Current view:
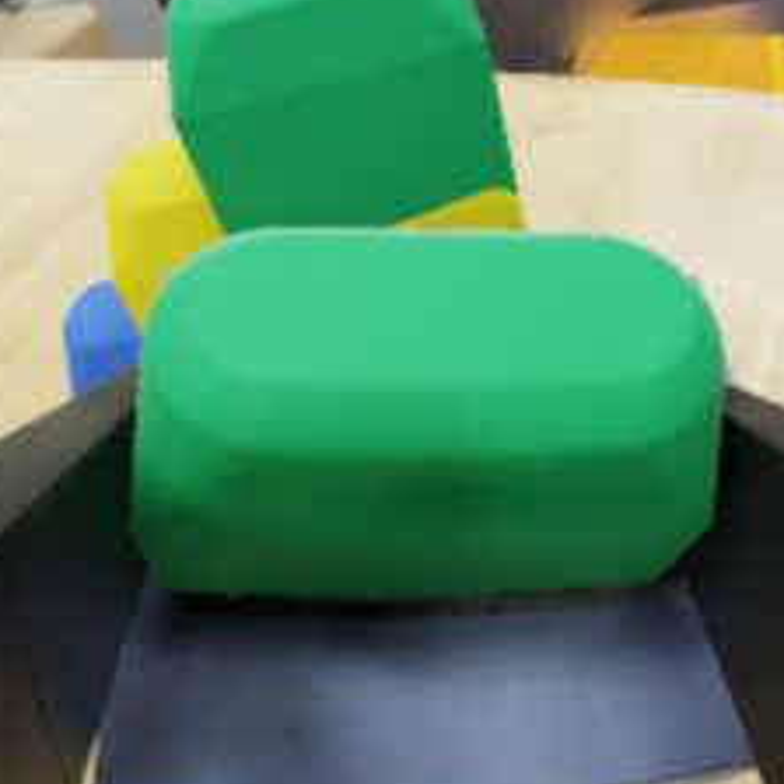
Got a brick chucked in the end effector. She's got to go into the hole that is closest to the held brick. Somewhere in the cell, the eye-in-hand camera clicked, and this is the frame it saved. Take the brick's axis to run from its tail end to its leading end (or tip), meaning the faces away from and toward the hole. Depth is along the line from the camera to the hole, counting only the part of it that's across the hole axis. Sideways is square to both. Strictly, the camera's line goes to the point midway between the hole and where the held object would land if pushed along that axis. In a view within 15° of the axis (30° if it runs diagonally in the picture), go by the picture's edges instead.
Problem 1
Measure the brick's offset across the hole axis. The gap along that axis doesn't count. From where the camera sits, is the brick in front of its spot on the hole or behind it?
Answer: in front
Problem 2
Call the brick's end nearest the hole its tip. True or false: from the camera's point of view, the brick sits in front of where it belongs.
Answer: True
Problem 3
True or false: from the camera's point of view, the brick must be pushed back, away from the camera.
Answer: True
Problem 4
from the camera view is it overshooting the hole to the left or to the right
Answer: to the left
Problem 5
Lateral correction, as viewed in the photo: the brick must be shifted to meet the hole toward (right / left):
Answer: Right
